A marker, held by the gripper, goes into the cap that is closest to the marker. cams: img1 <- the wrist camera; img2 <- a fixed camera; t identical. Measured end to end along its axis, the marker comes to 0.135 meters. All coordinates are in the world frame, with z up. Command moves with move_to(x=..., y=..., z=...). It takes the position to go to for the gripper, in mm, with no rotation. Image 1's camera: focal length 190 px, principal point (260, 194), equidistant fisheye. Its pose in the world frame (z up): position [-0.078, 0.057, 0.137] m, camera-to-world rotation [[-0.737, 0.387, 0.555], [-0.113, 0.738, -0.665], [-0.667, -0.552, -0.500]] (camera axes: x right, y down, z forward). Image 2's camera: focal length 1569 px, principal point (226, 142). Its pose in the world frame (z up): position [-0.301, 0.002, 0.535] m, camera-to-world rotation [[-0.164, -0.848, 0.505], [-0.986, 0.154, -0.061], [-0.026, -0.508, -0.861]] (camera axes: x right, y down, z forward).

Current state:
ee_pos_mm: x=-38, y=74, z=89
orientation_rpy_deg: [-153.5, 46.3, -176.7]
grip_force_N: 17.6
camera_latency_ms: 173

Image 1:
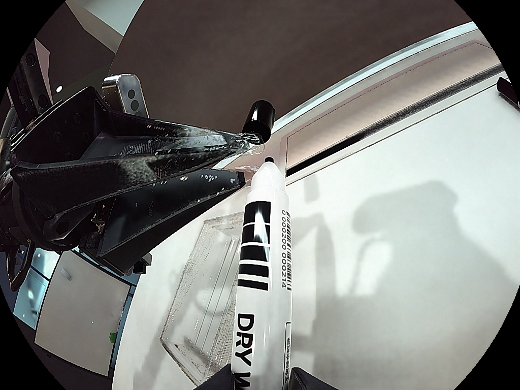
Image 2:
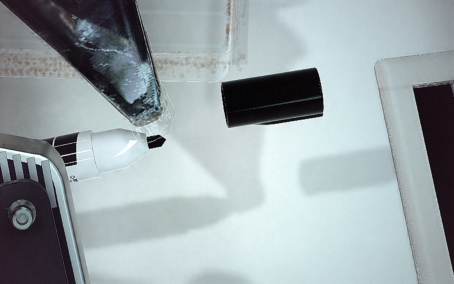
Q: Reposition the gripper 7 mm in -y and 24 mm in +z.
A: move_to(x=-38, y=67, z=113)
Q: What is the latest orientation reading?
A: [-153.5, 46.3, -176.7]
